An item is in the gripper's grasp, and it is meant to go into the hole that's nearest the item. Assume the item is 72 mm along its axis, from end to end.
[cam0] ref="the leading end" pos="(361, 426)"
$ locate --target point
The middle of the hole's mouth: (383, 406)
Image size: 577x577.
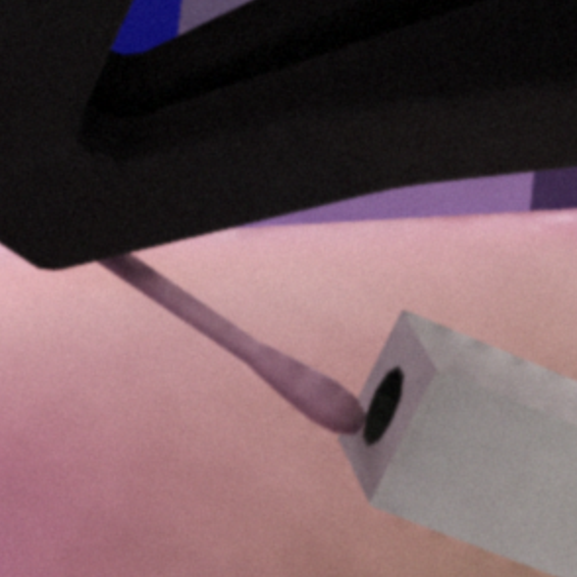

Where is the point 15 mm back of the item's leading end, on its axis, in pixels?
(235, 339)

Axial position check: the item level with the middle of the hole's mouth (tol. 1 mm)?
Yes

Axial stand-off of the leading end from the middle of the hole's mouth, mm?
1 mm

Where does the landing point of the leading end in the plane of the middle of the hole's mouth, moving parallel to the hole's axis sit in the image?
(366, 428)

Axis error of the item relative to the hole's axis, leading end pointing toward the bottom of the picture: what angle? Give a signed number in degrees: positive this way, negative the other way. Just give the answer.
12

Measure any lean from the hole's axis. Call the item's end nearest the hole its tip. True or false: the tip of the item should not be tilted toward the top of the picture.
False

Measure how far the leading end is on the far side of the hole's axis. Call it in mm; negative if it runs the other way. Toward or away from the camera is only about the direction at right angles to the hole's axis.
2

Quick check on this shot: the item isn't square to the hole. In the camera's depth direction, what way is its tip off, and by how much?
Away from the camera, 10°

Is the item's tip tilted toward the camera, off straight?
No.

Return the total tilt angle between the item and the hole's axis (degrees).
15
